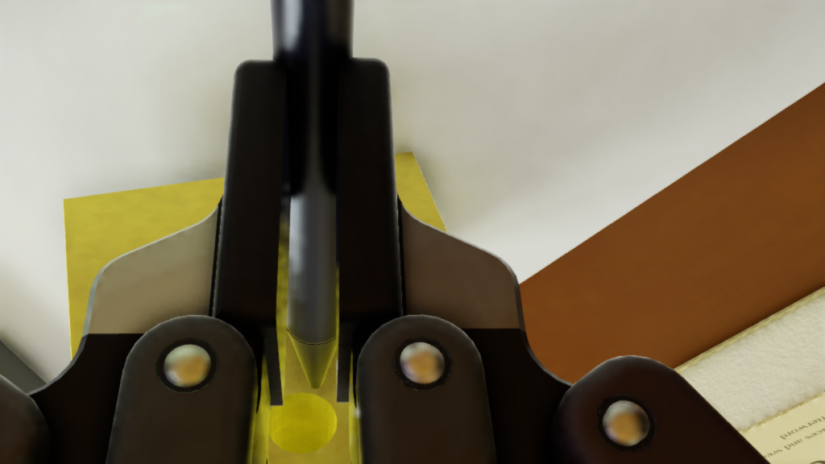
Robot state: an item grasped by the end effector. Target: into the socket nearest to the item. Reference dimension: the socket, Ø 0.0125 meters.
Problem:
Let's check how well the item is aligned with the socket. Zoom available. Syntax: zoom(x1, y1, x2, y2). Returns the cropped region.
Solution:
zoom(130, 184, 410, 464)
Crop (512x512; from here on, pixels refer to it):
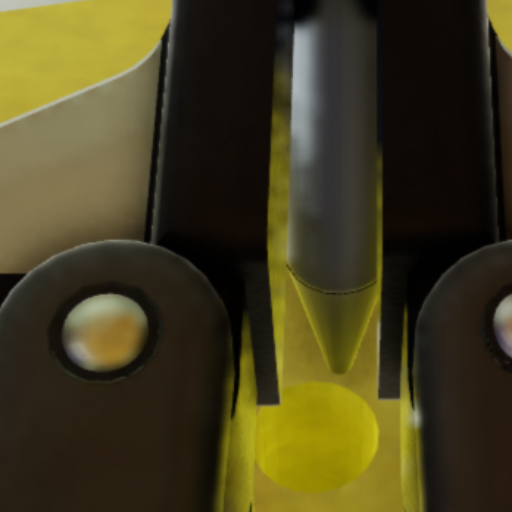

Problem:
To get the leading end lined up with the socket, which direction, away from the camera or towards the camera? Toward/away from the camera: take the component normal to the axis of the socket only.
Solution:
Towards

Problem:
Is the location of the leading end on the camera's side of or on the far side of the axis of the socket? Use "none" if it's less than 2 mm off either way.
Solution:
Far side

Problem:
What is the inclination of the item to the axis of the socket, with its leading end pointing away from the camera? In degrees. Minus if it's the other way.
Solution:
1

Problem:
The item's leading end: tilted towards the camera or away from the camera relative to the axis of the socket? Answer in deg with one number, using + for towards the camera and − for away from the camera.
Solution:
-1

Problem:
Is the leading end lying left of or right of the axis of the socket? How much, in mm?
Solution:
Right, 2.5 mm

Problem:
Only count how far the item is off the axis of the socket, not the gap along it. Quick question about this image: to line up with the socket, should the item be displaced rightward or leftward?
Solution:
It should be displaced leftward.
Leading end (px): [339, 364]
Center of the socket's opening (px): [314, 435]
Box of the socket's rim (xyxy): [250, 382, 378, 492]
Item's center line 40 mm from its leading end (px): [337, 96]
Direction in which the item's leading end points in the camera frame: [-0.07, 0.68, 0.73]
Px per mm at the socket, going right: 10.2
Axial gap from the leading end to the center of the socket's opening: 3.3 mm
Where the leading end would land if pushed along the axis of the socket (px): [339, 382]
